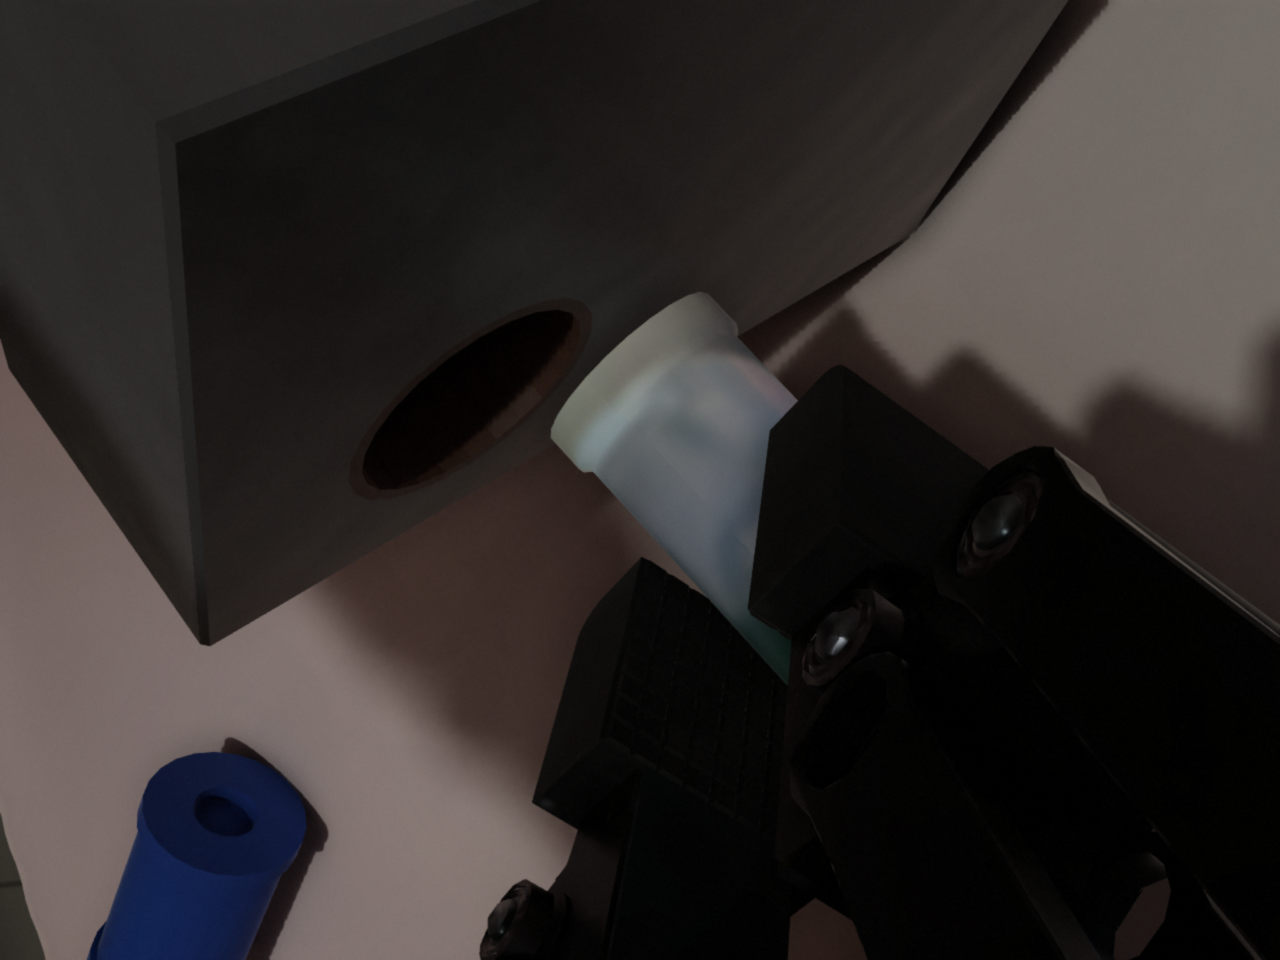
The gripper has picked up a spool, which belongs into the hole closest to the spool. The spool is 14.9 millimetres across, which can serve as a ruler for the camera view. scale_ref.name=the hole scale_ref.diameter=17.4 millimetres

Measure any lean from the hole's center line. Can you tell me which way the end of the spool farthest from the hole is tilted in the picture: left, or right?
Right

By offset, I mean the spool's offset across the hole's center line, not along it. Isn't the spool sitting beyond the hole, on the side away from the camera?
Yes

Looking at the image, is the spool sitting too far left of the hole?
No

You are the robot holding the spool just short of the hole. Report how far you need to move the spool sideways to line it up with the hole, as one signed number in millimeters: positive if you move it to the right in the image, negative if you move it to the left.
-9.7 mm

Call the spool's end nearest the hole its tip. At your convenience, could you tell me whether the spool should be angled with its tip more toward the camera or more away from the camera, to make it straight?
Away

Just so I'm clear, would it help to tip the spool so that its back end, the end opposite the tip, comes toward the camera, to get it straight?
Yes

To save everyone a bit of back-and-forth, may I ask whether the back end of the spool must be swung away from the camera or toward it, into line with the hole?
Toward
